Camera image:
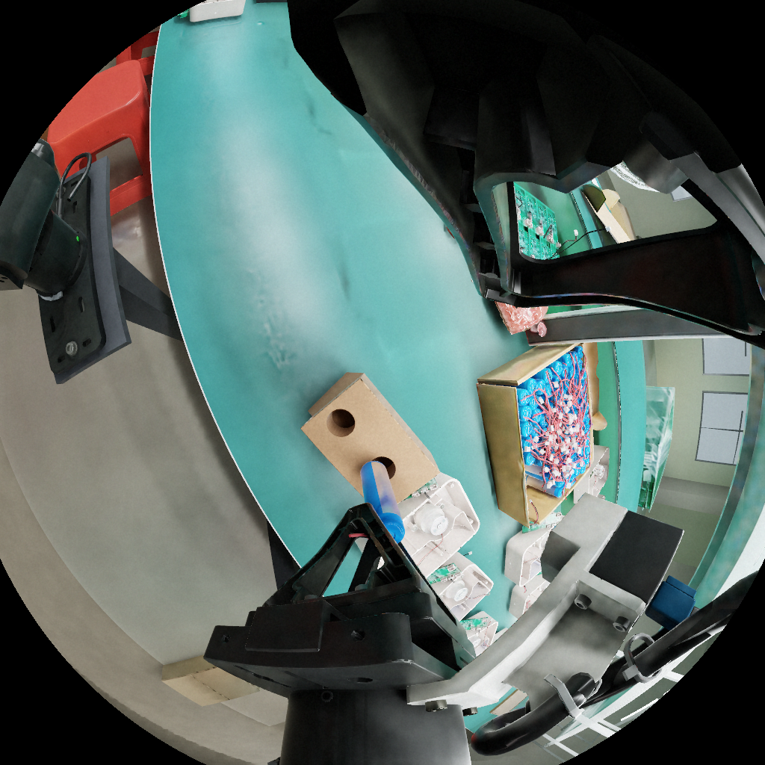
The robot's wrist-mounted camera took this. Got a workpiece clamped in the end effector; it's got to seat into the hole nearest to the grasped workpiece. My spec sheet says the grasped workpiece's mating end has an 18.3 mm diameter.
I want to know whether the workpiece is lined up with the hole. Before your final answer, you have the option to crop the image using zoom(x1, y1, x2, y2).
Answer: zoom(290, 440, 410, 560)
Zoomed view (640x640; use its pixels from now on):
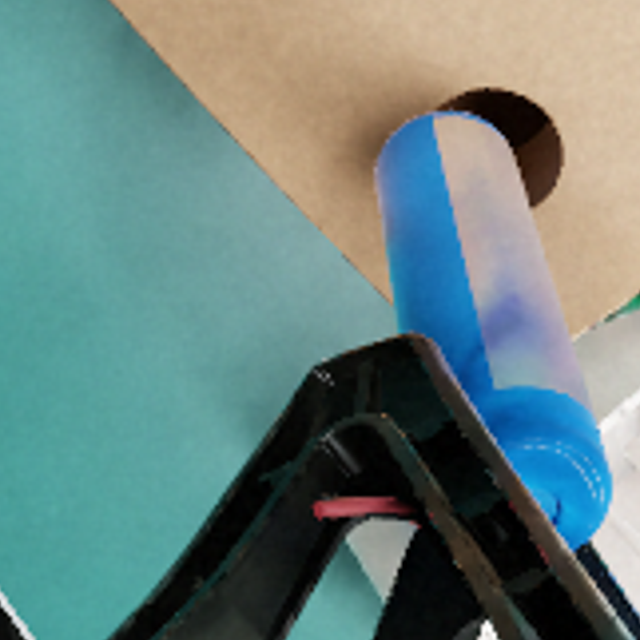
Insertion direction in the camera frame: [0.00, -0.11, 0.99]
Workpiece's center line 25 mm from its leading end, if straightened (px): (438, 253)
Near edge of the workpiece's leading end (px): (446, 107)
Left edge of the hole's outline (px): (414, 154)
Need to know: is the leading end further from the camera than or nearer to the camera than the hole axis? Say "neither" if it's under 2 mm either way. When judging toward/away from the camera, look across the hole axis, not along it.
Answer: neither
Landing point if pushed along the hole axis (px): (444, 152)
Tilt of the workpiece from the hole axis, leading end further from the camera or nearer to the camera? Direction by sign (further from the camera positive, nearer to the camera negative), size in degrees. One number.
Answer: -7.4
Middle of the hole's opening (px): (489, 156)
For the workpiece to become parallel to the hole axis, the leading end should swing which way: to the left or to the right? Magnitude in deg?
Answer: 8.3° right
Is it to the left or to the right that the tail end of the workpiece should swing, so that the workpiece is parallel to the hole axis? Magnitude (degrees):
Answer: 8.3° left
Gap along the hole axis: 4.9 mm
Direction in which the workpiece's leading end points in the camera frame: [-0.14, -0.24, 0.96]
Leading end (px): (443, 167)
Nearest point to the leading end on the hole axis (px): (489, 171)
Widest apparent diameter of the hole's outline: 149 px
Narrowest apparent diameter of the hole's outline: 133 px
